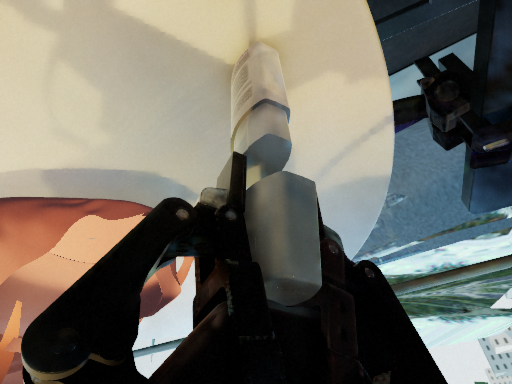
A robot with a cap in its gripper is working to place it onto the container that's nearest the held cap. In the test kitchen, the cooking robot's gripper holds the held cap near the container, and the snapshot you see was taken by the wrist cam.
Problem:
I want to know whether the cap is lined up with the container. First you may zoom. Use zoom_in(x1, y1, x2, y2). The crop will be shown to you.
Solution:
zoom_in(120, 40, 410, 330)
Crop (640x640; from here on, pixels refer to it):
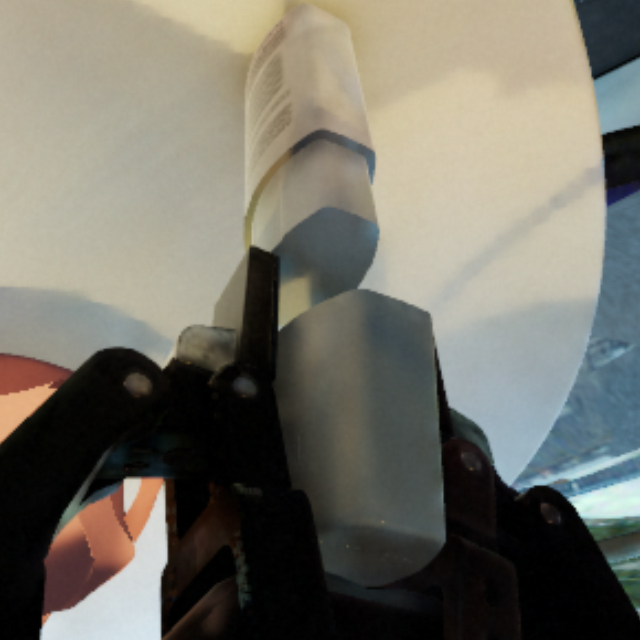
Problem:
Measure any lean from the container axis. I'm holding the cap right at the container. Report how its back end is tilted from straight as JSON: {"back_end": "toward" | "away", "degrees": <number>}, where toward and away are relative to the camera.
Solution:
{"back_end": "away", "degrees": 7}
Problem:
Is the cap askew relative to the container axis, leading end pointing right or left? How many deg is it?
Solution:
right, 6°
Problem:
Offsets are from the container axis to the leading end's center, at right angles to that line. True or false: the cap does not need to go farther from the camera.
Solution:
False
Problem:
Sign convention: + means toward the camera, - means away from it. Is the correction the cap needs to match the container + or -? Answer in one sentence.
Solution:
The correction is -.
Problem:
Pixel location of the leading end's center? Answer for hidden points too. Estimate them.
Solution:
[337, 355]
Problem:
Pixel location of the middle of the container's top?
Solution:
[311, 274]
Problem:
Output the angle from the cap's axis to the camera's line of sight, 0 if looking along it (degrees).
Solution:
58°
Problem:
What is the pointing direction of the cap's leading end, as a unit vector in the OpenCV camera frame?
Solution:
[0.05, -0.83, 0.56]
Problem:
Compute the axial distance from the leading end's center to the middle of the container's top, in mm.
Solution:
28 mm
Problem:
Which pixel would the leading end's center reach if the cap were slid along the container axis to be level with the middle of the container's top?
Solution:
[328, 264]
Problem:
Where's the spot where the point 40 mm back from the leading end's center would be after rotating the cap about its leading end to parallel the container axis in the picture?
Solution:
[355, 538]
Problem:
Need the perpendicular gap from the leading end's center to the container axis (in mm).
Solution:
5 mm
